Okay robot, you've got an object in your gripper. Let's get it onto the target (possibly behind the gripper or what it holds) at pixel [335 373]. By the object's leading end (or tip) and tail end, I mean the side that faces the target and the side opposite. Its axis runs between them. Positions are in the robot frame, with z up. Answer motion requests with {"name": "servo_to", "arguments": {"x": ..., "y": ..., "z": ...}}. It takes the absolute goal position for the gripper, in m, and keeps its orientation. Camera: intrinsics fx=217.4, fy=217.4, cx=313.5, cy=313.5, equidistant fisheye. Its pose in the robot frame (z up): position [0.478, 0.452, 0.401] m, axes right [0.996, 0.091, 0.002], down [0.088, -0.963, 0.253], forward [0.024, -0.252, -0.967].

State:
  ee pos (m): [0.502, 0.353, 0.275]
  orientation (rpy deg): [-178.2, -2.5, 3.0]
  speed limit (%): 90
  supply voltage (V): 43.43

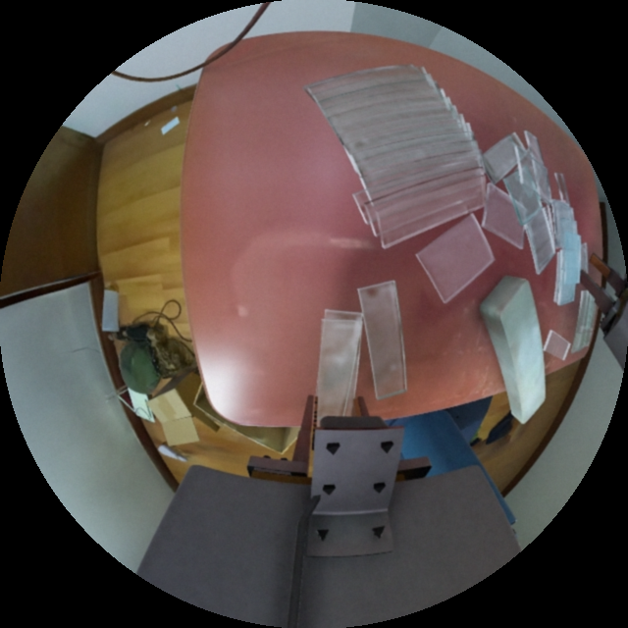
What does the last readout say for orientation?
[-178.2, -2.5, 3.0]
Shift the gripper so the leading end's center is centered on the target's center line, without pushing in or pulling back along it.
{"name": "servo_to", "arguments": {"x": 0.501, "y": 0.357, "z": 0.275}}
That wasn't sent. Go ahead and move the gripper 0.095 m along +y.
{"name": "servo_to", "arguments": {"x": 0.502, "y": 0.448, "z": 0.275}}
